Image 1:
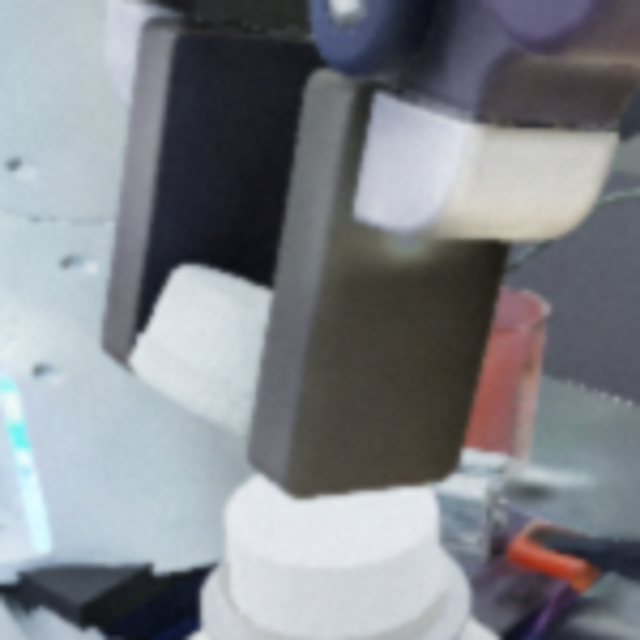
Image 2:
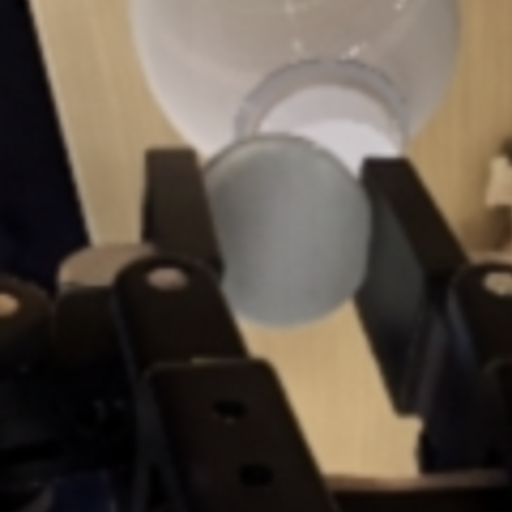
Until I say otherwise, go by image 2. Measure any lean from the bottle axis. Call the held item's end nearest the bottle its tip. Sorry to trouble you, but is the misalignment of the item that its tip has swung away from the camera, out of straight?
Yes

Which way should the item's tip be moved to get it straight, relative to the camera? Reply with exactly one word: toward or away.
toward

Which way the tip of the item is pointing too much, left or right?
It points too much to the left.

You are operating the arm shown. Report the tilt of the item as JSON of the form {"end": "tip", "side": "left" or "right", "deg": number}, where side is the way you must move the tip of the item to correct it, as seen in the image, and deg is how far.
{"end": "tip", "side": "right", "deg": 9}

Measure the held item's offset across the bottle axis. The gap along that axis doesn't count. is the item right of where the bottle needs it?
no

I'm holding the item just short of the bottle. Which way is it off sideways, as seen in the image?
Left.
